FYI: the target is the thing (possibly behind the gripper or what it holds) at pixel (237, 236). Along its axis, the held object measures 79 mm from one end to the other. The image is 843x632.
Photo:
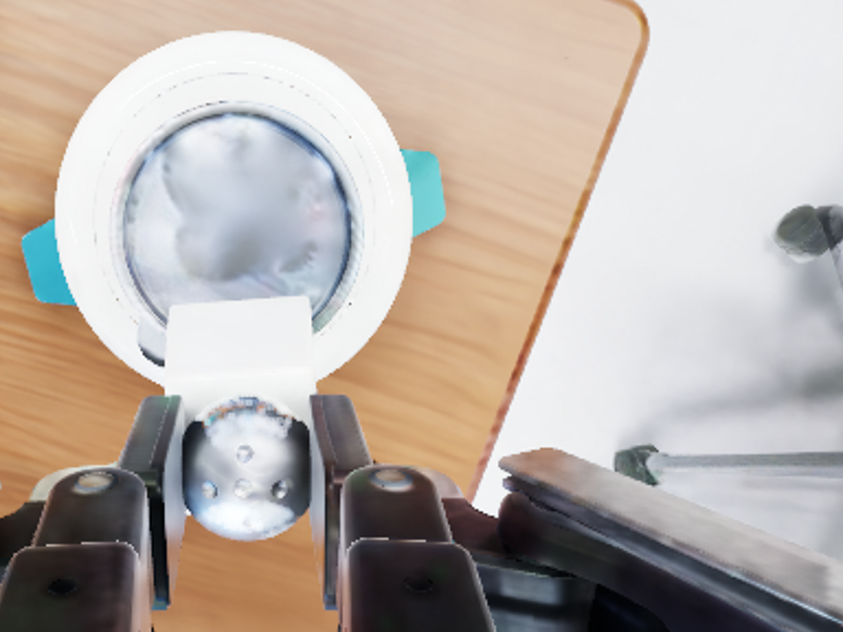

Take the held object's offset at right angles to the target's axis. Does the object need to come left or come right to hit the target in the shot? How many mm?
Left, 1.4 mm
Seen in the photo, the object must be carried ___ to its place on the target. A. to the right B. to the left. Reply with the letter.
B
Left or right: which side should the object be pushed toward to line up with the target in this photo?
left
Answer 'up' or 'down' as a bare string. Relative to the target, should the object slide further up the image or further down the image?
up
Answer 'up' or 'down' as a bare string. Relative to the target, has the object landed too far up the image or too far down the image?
down
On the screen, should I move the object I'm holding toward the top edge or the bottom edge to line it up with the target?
top
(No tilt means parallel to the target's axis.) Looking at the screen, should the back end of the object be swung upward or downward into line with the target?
upward
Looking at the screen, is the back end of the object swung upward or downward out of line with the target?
downward
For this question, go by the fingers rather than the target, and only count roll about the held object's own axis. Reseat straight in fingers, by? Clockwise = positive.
+4°
